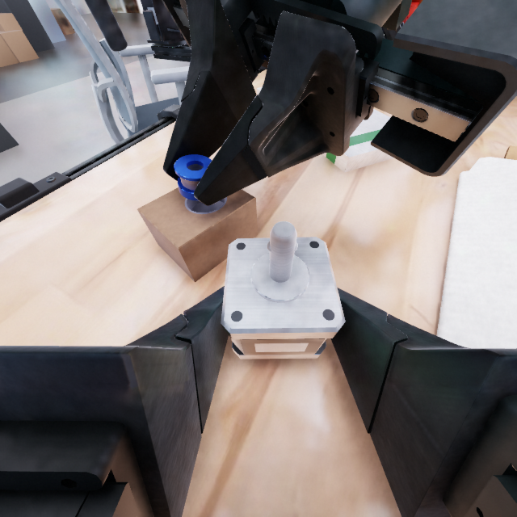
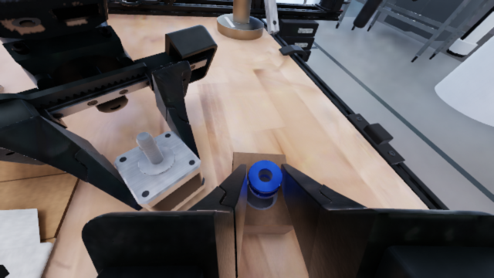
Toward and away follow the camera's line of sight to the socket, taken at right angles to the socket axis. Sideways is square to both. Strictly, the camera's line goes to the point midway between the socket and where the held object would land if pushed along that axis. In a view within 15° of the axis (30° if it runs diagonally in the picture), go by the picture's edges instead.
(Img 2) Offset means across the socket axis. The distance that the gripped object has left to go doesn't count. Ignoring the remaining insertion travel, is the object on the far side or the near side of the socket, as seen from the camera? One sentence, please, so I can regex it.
It is on the far side.

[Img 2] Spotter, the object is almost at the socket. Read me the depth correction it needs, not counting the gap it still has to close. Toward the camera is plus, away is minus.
+2.6 mm

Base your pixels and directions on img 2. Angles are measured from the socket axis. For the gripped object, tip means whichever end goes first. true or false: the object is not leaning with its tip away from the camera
false

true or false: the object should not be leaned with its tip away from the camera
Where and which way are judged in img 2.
true

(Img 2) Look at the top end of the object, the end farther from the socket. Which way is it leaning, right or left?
Left
